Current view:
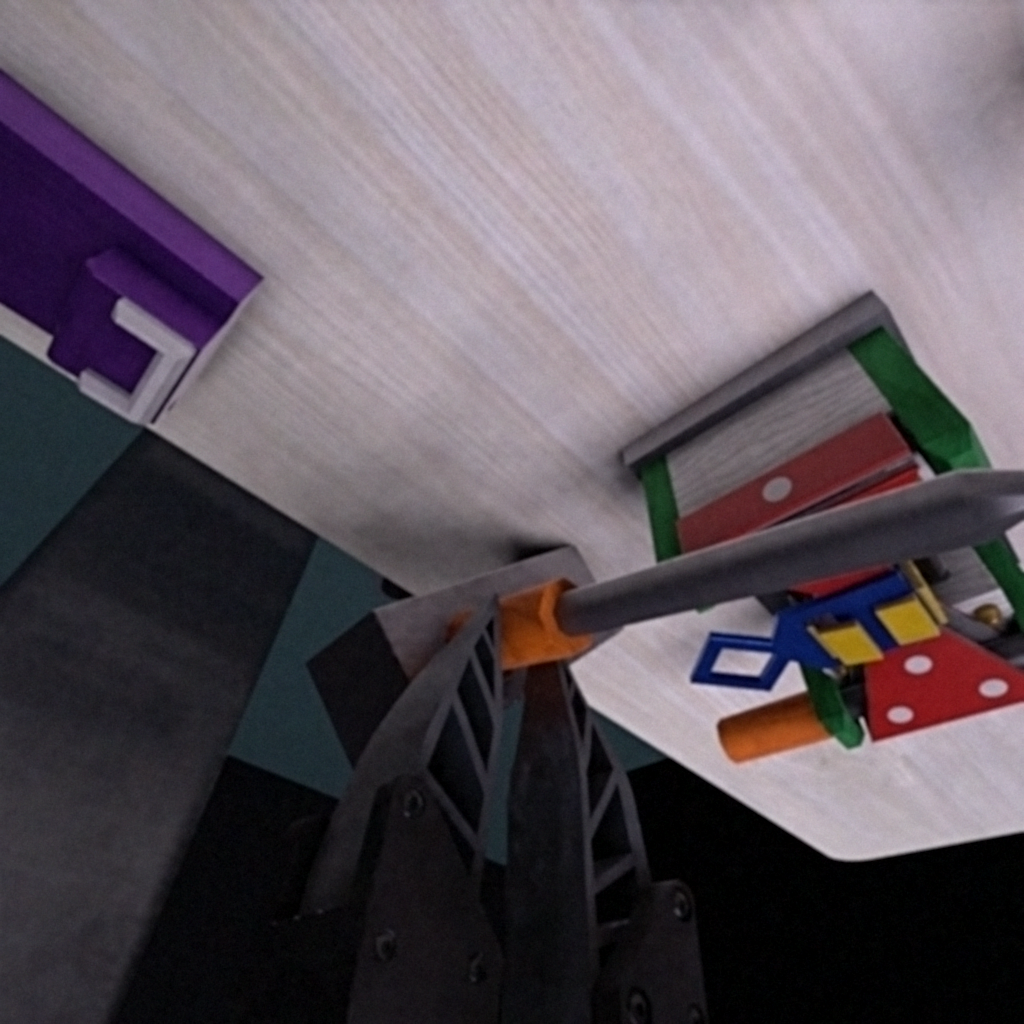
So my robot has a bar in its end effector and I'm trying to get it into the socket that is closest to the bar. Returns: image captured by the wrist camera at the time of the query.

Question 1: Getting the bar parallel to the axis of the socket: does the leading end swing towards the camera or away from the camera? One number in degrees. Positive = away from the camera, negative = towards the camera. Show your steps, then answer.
If it were straight, the bar would be seen about 48° from end-on
It's seen about 37° from end-on
Its tail end leans 48 - 37 = 11° towards the camera, so its leading end points away from the camera
Answer: -11
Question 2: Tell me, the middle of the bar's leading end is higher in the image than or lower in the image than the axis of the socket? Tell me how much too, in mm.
higher, 5.1 mm
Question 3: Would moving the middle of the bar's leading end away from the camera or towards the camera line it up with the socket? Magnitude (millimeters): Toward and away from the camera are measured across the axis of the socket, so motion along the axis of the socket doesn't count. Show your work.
Leading end at (471, 641), socket at (490, 651)
Gap along the axis ≈ 3.9 mm
Pushed straight in, it lands at (462, 647)
Its miss has a component of 21.5 px towards the camera
Scale that way ≈ 2.37 px/mm
Offset = 21.5 / 2.37 = 9.1 mm
Answer: away, 9.1 mm
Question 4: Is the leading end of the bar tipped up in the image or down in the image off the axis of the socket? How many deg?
up, 10°
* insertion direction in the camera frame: [-0.67, 0.52, 0.53]
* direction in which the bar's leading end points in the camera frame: [-0.63, 0.31, 0.71]
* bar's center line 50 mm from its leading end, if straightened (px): (607, 556)
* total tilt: 16°
